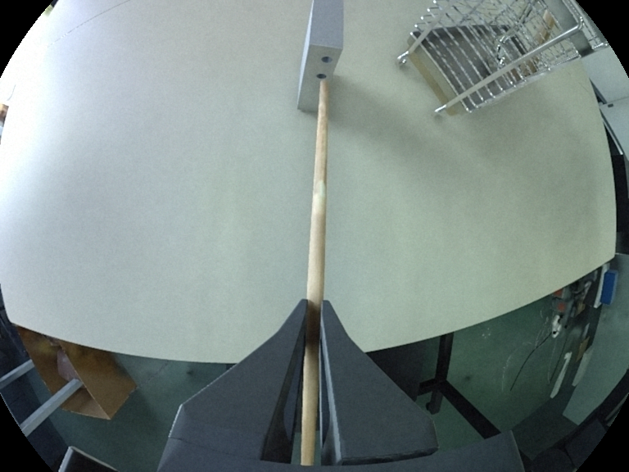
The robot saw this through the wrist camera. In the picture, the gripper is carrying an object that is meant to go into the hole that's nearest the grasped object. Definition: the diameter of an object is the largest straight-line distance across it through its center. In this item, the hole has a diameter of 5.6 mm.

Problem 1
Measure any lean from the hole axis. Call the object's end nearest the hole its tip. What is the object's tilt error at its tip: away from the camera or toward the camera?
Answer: The tip is off by 6° away from the camera.
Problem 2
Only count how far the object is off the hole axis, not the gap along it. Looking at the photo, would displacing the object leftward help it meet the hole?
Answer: Yes
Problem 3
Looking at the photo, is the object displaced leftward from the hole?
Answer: No
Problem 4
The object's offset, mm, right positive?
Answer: 1.9 mm
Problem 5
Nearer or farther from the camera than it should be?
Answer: nearer
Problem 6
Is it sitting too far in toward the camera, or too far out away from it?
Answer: Too far in toward the camera
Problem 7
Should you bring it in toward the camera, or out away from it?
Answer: Out away from it
